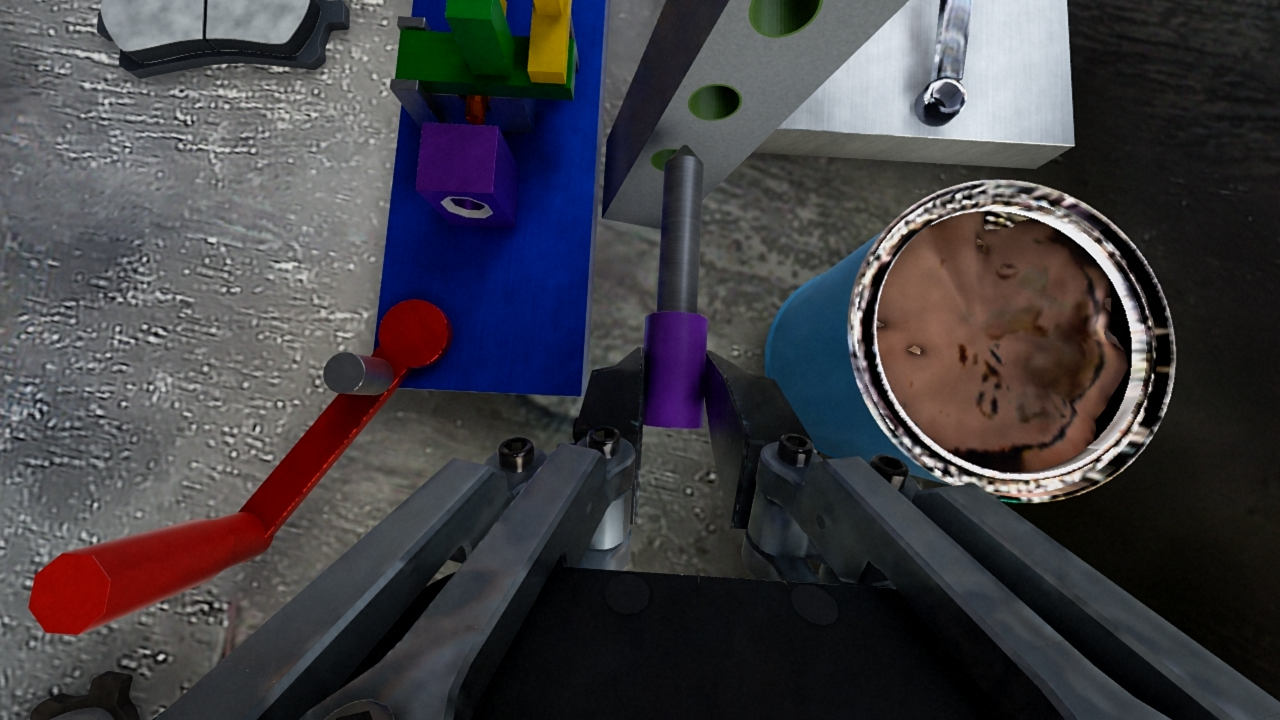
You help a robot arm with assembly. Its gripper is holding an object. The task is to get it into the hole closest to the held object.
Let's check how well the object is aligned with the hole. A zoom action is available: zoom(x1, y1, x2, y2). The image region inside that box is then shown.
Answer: zoom(570, 20, 870, 320)
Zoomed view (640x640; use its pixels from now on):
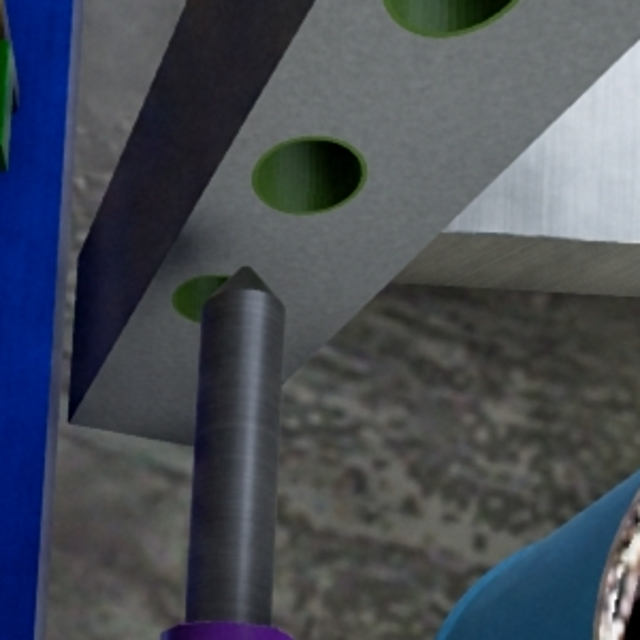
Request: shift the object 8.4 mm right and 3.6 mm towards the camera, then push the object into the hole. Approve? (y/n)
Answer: Yes. It's already straight, so go ahead.
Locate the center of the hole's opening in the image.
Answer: (308, 177)
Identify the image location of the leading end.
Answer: (245, 270)
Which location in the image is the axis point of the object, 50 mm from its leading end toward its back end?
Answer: (228, 612)
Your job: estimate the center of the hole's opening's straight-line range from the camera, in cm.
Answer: 15.3 cm
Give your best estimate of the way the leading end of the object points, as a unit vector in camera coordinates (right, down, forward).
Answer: [0.06, -0.99, 0.09]
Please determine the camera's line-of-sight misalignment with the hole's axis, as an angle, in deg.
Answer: 53.5°
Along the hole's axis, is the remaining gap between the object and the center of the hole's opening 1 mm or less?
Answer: No
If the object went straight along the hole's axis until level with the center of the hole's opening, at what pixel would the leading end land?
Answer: (248, 196)
